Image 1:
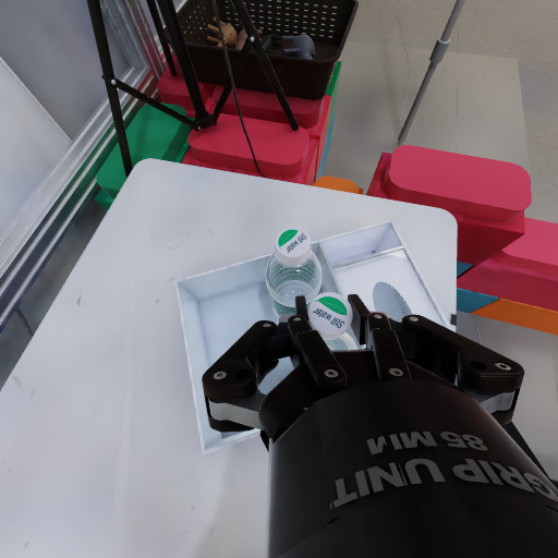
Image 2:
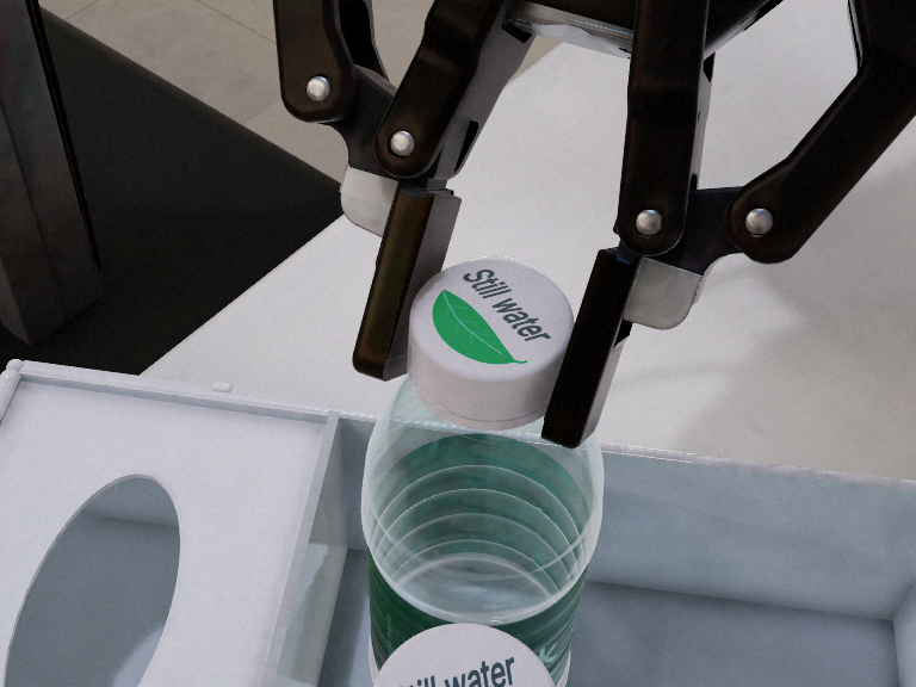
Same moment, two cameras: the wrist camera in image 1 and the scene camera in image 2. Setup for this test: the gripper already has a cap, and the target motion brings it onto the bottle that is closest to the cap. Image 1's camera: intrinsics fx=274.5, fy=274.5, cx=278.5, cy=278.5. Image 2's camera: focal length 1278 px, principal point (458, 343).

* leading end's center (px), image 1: (327, 318)
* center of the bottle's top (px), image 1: (338, 347)
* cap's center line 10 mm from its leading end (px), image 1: (329, 314)
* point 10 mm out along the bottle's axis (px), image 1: (340, 344)
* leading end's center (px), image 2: (488, 366)
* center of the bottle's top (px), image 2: (498, 295)
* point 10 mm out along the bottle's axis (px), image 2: (501, 262)
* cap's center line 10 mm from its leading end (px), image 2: (491, 333)
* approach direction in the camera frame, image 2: [-0.03, 0.65, 0.76]
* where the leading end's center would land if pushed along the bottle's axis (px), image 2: (488, 375)
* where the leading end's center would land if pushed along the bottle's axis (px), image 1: (327, 319)
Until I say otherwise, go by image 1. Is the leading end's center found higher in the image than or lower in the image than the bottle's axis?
higher
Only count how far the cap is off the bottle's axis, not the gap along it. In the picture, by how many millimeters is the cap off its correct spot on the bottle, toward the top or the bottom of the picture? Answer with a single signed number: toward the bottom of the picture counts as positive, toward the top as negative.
-21 mm
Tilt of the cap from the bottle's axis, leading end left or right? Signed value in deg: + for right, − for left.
0
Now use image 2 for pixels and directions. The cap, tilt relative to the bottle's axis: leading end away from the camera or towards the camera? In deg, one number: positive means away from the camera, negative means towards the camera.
-1
